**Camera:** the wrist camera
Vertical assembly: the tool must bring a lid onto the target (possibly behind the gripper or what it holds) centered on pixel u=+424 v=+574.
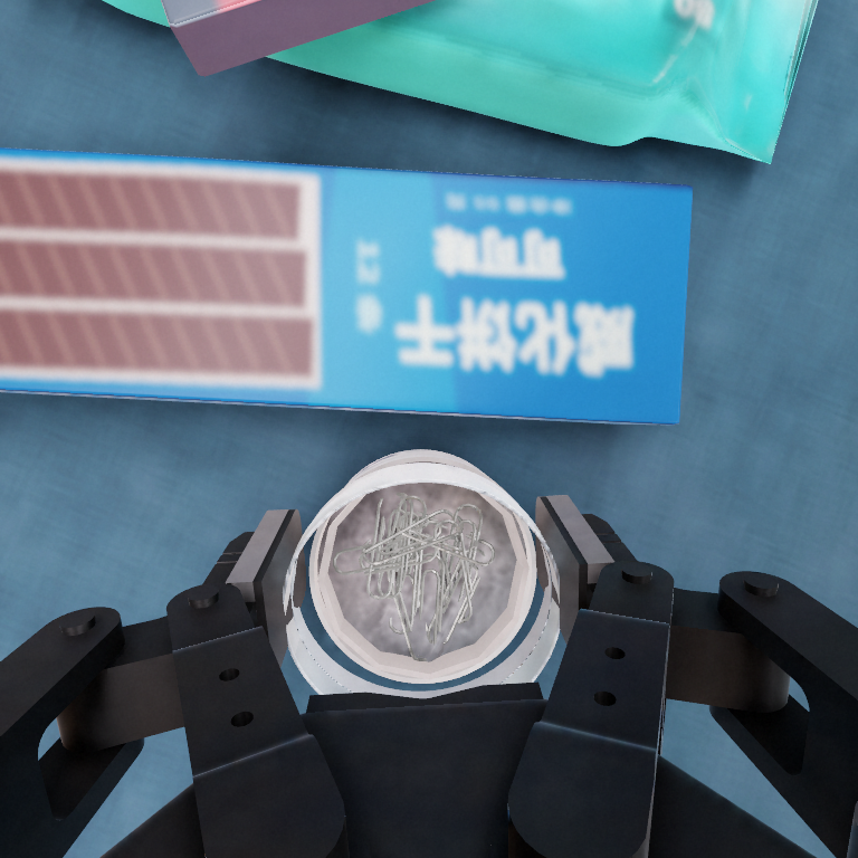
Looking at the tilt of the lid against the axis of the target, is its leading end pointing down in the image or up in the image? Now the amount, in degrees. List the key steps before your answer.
Leading end at (421,582)
10 mm back along its center line: (422,604)
If it were straight, that would be at (422,594)
The difference has a component of 10.8 px down in the image
At about 4.69 px/mm, that's 10.8 / 4.69 = 2.3 mm
Its rear end leans asin(2.3 / 10) = 13° that way, so its leading end points up in the image
Answer: up, 13 deg

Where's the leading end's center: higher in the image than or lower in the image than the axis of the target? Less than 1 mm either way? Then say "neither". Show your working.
Leading end at (421,582), target at (424,574)
Gap along the axis ≈ 7.7 mm
Pushed straight on, it lands at (420,574)
Its miss has a component of 0.1 px up in the image
Scale that way ≈ 4.16 px/mm
Offset = 0.1 / 4.16 = 0.0 mm
Answer: neither
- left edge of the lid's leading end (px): (295,583)
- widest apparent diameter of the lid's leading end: 250 px
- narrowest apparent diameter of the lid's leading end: 227 px
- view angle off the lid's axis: 28 deg
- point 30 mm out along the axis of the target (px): (429,611)
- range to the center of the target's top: 15.8 cm
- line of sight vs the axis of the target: 14 deg
